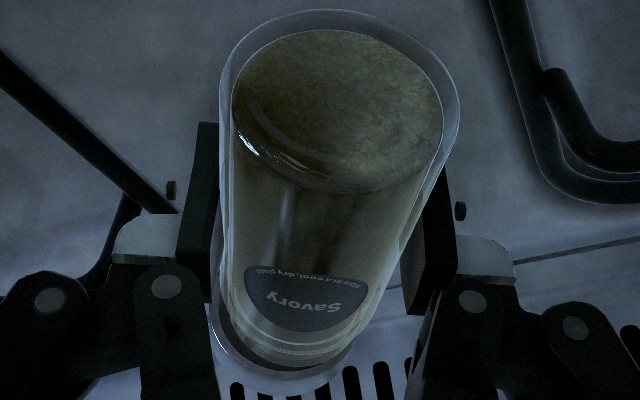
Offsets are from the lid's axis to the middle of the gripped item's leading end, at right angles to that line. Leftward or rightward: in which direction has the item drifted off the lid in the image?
Rightward
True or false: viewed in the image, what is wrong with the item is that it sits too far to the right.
True
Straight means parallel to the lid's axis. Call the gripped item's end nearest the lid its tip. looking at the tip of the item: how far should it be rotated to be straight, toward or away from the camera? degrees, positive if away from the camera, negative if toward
-2°
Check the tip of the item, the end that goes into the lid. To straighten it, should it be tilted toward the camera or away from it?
Toward the camera
